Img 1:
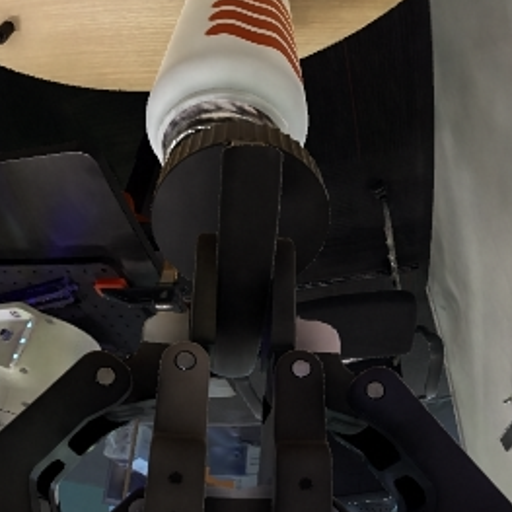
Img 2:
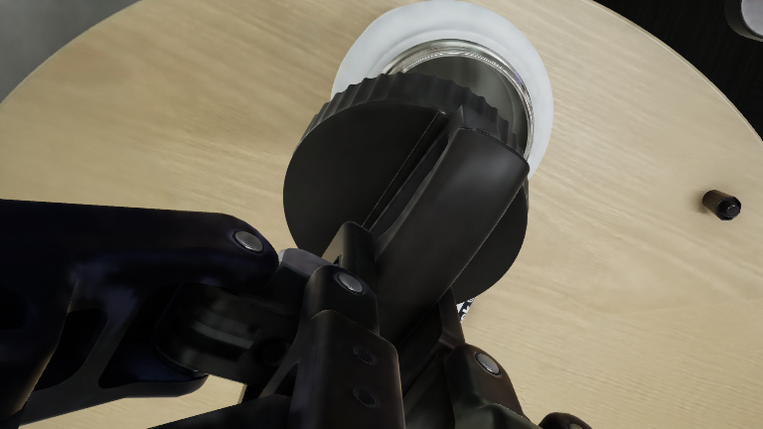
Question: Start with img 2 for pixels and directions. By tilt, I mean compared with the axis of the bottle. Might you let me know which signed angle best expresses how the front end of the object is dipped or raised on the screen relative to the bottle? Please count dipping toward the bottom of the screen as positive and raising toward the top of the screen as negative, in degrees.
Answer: -14°
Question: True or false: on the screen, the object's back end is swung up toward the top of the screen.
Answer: False
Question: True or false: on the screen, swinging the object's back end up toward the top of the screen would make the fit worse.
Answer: False
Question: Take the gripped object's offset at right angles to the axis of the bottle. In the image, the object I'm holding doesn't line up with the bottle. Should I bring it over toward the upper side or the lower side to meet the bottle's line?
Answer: upper
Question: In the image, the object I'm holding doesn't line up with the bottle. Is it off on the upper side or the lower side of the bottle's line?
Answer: lower
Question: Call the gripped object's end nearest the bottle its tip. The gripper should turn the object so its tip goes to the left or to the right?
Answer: So the tip goes to the left.
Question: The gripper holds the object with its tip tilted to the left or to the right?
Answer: The tip is tilted to the right.
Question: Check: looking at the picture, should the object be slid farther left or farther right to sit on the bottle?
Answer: Farther right
